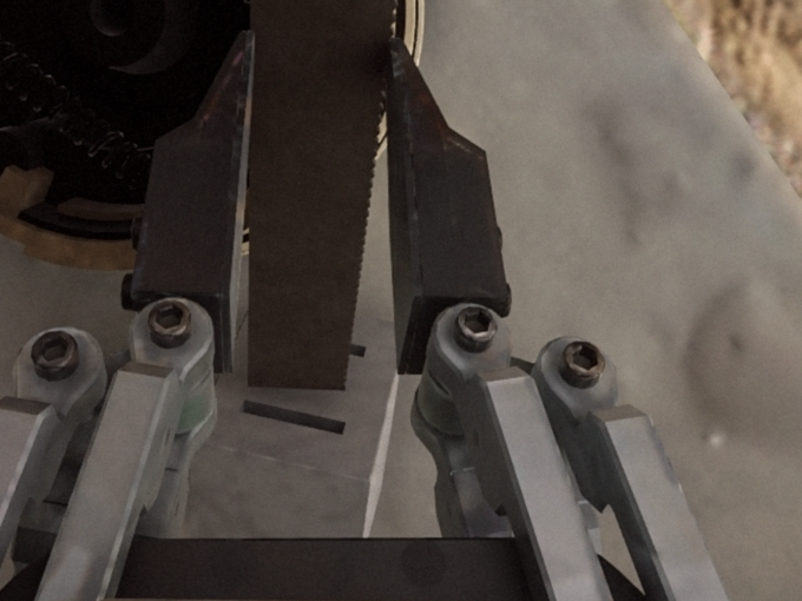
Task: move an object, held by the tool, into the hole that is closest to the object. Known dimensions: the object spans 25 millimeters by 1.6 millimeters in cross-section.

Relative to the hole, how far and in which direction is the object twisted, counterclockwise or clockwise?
It's twisted 13° counterclockwise.
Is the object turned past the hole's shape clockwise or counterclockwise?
counterclockwise
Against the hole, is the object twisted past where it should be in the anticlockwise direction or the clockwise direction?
anticlockwise
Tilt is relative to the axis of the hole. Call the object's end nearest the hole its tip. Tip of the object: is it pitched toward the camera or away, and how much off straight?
Away, 10°
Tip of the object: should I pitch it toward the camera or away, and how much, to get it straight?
Toward, 10°
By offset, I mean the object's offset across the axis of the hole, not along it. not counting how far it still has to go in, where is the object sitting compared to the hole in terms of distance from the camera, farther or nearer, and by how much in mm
farther, 3.2 mm
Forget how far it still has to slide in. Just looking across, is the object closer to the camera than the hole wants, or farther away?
farther away
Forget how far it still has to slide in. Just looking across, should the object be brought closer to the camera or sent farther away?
closer
